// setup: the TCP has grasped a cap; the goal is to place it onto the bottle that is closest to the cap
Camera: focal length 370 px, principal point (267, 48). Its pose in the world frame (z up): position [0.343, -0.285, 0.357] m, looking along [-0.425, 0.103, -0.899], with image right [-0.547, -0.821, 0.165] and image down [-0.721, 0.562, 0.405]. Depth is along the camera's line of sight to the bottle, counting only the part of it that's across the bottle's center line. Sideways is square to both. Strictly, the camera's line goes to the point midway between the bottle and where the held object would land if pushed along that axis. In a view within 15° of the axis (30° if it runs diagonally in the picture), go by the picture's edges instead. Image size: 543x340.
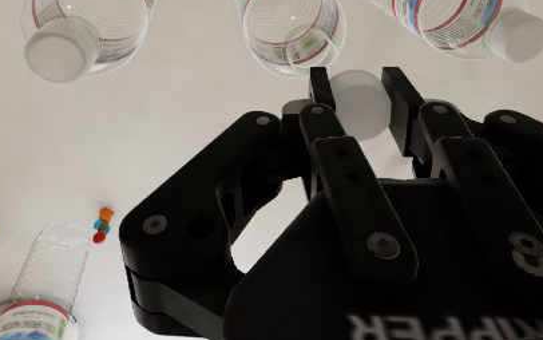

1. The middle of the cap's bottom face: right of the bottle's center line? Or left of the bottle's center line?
Right
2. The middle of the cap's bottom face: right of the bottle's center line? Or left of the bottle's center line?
Right
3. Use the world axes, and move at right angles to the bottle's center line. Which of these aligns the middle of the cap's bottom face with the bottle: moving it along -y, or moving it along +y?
+y
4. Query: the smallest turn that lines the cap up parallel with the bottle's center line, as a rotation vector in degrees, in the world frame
[7, -10, 0]
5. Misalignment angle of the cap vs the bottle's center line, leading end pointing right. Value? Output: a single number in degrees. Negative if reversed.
7
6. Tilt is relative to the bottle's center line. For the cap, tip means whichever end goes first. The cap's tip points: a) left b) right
b
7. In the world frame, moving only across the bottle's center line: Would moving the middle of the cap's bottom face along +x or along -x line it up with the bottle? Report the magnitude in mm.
9 mm +x
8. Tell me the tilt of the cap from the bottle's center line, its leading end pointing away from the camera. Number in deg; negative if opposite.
11
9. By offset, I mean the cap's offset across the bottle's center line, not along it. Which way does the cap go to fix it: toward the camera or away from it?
Toward the camera, 9 mm.
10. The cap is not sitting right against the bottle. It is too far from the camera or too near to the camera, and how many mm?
Too far from the camera, by 9 mm.
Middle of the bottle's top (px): (308, 49)
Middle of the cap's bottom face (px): (352, 97)
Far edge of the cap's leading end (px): (367, 121)
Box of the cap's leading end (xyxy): [321, 69, 384, 125]
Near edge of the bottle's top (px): (294, 29)
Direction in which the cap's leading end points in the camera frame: [0.04, -0.33, 0.94]
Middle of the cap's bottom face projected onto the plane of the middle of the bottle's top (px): (323, 56)
